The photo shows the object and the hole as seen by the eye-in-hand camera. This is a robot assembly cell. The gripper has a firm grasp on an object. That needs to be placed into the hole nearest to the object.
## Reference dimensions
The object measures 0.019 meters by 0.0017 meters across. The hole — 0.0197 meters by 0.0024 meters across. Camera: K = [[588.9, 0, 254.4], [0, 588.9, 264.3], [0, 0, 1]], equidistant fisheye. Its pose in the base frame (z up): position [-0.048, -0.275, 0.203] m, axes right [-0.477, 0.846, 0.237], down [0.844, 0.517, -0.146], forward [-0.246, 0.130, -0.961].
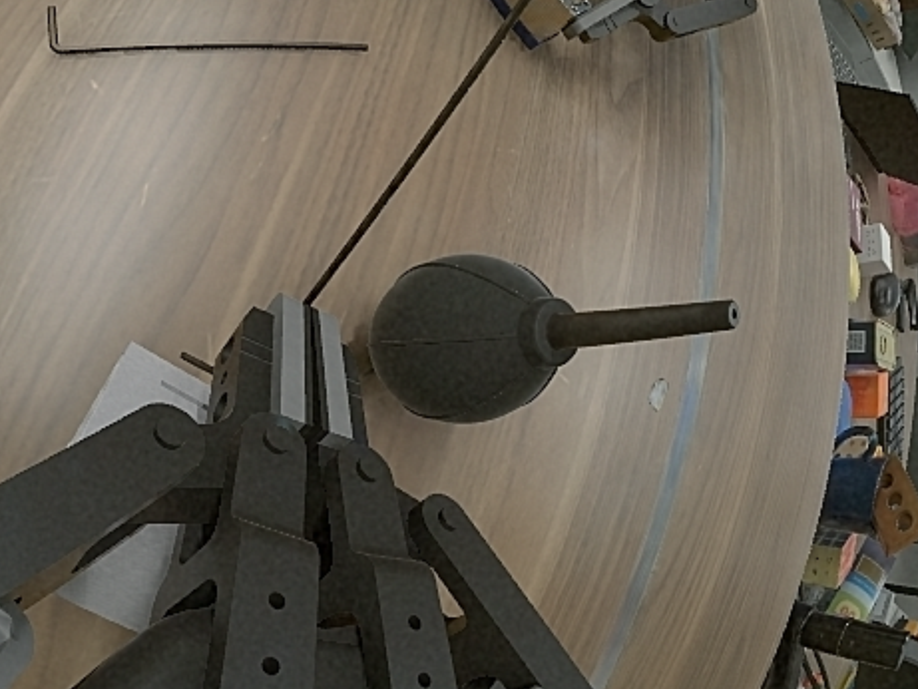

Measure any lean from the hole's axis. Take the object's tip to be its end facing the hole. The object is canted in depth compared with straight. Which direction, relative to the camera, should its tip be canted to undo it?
Toward the camera

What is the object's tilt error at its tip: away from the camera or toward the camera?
The tip is off by 14° away from the camera.

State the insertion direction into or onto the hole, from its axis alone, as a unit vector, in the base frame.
[0.84, 0.00, -0.54]

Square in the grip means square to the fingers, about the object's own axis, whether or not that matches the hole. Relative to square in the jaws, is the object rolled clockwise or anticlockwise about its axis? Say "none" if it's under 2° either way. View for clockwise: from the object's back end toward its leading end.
Clockwise

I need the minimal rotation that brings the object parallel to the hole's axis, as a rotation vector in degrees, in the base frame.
[-1, -13, -2]

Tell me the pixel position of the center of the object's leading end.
(211, 374)

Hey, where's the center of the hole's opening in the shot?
(194, 401)

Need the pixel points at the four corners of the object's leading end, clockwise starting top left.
(179, 356), (243, 387), (242, 391), (177, 360)

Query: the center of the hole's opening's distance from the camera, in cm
15.2 cm

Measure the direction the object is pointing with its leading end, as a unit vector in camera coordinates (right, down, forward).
[-0.47, 0.71, 0.52]

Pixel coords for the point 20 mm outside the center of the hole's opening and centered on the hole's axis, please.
(234, 343)

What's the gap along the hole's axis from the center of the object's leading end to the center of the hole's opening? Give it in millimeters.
8.0 mm

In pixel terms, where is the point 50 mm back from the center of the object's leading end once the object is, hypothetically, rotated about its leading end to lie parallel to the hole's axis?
(323, 212)

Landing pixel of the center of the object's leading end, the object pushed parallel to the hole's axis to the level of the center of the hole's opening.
(195, 396)
